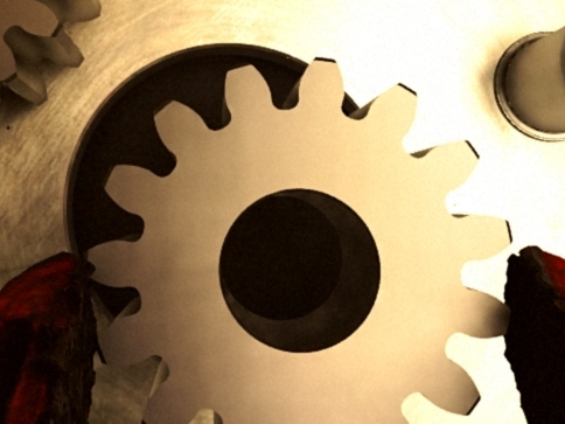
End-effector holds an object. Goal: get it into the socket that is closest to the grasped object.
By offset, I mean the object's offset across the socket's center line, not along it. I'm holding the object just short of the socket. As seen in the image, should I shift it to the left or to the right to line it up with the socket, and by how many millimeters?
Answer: To the left, 6 mm

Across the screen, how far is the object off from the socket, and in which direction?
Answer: 6 mm to the right

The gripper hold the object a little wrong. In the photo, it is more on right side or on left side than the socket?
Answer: Right side

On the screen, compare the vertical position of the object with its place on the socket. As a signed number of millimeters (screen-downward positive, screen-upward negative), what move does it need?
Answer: -7 mm

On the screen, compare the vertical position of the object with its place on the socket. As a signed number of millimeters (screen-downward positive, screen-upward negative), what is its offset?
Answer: +7 mm
